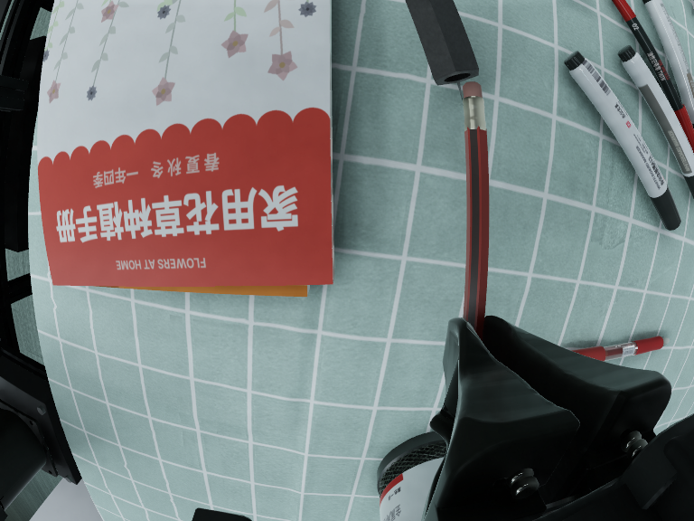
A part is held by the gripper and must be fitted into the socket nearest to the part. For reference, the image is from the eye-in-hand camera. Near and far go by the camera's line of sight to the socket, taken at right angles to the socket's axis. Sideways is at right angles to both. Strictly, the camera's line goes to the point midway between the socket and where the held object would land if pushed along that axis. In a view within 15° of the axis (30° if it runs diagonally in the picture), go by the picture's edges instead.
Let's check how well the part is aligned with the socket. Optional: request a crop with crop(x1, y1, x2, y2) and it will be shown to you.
crop(430, 30, 540, 140)
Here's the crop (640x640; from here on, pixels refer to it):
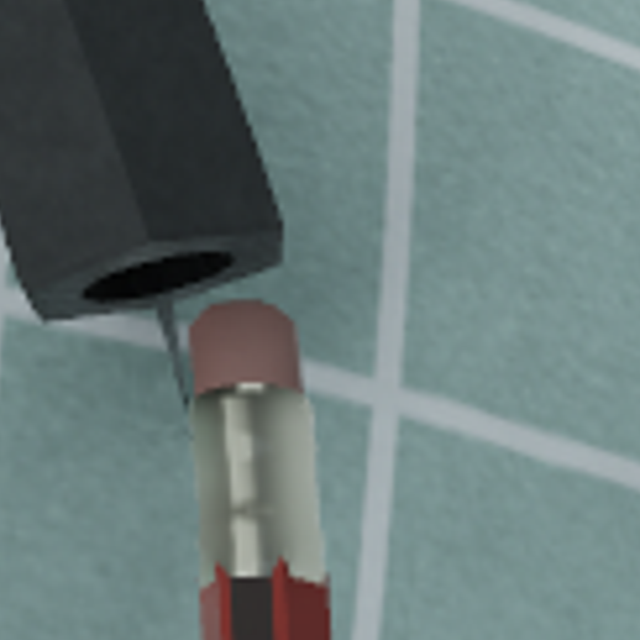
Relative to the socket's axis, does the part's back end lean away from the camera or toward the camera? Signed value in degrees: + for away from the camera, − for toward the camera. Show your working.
If it were straight, the part would be seen about 79° from end-on
It's seen about 67° from end-on
Its back end leans 79 - 67 = 12° toward the camera, so its leading end points away from the camera
Answer: -12
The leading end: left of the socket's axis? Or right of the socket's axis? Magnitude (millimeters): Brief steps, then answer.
Leading end at [241, 316], socket at [157, 277]
Gap along the axis ≈ 3.6 mm
Pushed straight in, it lands at [224, 262]
Its miss has a component of 68.1 px right
Scale that way ≈ 15.83 px/mm
Offset = 68.1 / 15.83 = 4.3 mm
Answer: right, 4.3 mm
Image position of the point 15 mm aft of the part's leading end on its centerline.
[260, 543]
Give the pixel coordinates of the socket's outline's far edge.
[164, 293]
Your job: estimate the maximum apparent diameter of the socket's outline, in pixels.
158 px
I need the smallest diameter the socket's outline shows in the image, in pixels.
35 px
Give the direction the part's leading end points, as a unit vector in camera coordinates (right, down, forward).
[-0.01, -0.99, -0.12]
